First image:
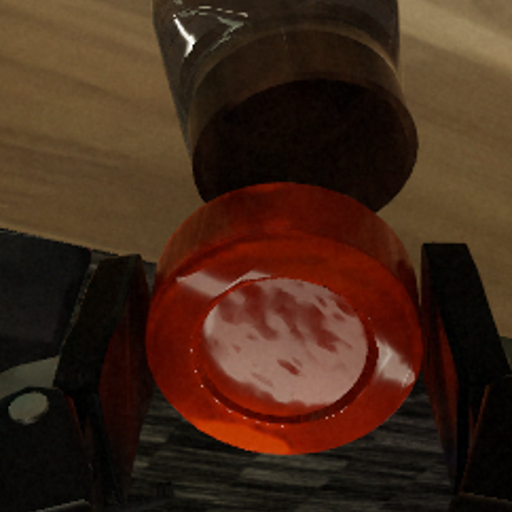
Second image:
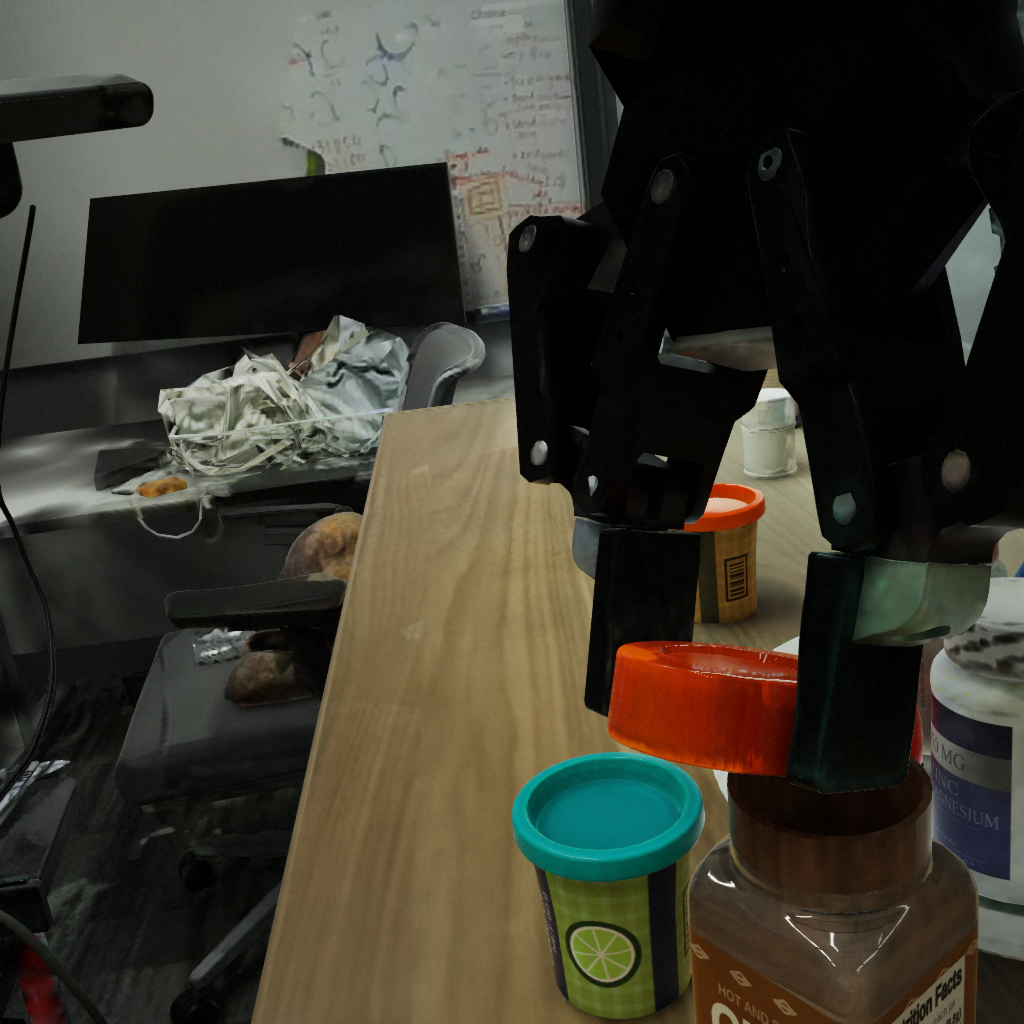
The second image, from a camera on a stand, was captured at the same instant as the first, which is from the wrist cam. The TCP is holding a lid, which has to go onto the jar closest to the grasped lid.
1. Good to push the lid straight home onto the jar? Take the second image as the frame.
No. Swing the lid's tail end 8° to the left and 19° toward the viewer, pivoting on its leading end. Move the lid 17.3 mm to the right and 8.9 mm away from the viewer. Then slide it straight on.
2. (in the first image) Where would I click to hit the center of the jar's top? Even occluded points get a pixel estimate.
x=307, y=161
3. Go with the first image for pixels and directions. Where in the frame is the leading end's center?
x=285, y=300
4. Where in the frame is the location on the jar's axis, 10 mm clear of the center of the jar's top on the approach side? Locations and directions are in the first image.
x=317, y=205
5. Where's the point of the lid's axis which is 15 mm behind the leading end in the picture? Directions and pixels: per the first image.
x=283, y=353
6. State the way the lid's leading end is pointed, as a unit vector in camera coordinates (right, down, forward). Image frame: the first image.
[0.01, -0.54, 0.84]
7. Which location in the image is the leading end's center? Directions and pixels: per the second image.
x=728, y=743
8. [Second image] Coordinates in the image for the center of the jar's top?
x=827, y=781
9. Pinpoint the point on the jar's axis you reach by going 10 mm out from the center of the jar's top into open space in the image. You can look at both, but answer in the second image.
x=826, y=734
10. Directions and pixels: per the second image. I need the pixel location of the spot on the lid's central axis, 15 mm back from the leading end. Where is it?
x=736, y=660
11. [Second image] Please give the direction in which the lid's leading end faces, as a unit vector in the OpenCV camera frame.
[-0.09, 1.00, 0.02]
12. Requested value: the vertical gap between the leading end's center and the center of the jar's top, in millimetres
13.2 mm
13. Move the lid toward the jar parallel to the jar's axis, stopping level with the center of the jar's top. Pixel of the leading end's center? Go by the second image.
x=732, y=807
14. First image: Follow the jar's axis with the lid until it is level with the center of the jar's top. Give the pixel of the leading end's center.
x=275, y=242
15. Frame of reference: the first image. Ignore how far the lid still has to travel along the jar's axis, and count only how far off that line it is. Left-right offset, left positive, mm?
7.9 mm
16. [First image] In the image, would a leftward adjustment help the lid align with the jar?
No
